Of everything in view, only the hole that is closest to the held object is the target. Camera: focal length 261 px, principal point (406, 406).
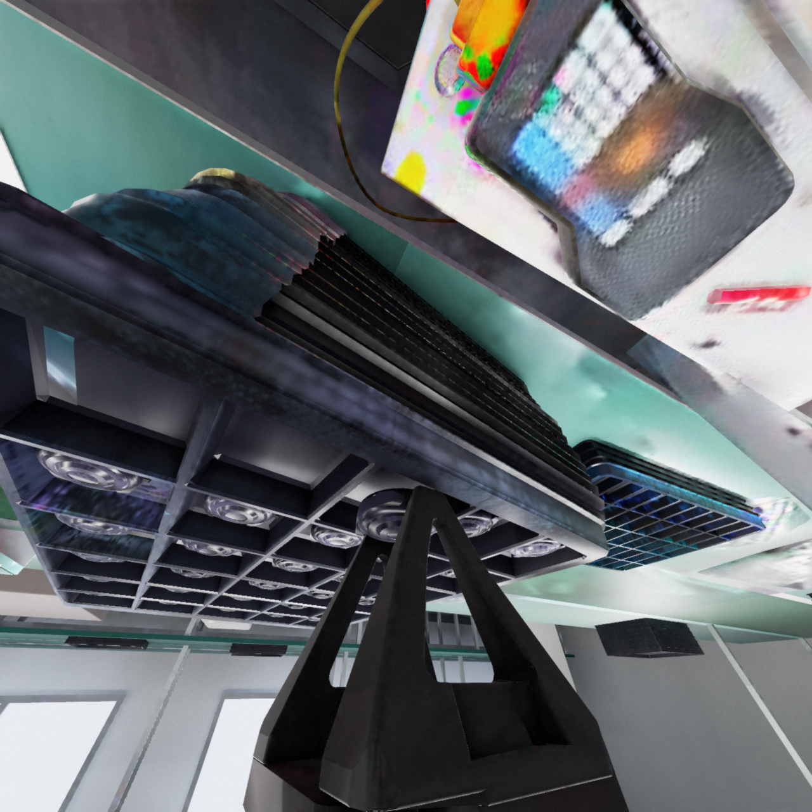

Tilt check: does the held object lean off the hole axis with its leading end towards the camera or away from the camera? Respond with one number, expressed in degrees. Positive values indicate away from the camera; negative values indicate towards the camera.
0.6

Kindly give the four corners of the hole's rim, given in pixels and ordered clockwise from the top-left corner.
(313, 521), (381, 467), (476, 507), (398, 545)

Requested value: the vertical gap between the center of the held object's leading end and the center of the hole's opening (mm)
4.1 mm

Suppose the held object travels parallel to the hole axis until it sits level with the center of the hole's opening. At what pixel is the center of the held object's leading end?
(400, 500)

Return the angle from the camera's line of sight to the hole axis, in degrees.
65.6°

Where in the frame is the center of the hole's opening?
(392, 514)

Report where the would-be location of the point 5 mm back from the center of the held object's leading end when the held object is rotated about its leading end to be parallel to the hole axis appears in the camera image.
(399, 518)

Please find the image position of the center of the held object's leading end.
(399, 507)

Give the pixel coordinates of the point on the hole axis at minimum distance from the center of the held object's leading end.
(391, 522)

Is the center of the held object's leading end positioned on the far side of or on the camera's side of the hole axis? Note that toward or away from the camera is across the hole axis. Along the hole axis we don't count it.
Camera's side

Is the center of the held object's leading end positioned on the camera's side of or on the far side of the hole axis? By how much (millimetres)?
Camera's side, 16.7 mm

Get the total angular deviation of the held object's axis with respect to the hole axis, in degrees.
0.6°
